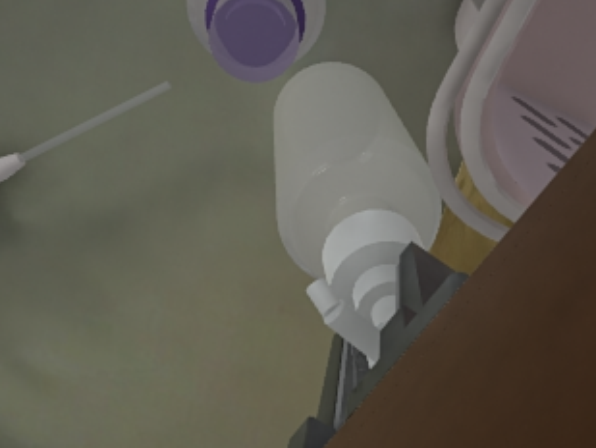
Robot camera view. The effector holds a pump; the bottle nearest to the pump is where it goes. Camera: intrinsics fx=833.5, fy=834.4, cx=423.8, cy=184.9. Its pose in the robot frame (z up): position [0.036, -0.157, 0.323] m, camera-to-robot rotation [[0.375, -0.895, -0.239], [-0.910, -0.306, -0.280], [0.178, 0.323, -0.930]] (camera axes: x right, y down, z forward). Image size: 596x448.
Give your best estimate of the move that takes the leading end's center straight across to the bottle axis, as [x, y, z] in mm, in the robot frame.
[1.5, 1.0, 0.0]
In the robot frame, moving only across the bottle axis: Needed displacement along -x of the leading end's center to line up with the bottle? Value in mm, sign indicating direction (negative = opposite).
-1.5
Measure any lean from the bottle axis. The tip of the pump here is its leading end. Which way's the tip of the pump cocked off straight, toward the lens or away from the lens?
Toward
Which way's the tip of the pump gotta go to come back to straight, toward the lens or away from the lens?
Away
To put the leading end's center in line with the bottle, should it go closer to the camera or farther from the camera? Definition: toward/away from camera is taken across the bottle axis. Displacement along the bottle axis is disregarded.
closer
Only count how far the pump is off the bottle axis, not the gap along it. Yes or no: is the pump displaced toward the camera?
No
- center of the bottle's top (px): [366, 231]
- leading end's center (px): [371, 252]
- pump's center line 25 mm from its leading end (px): [388, 308]
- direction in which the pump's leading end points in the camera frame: [-0.20, -0.43, 0.88]
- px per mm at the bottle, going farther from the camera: 3.5
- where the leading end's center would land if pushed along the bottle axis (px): [367, 237]
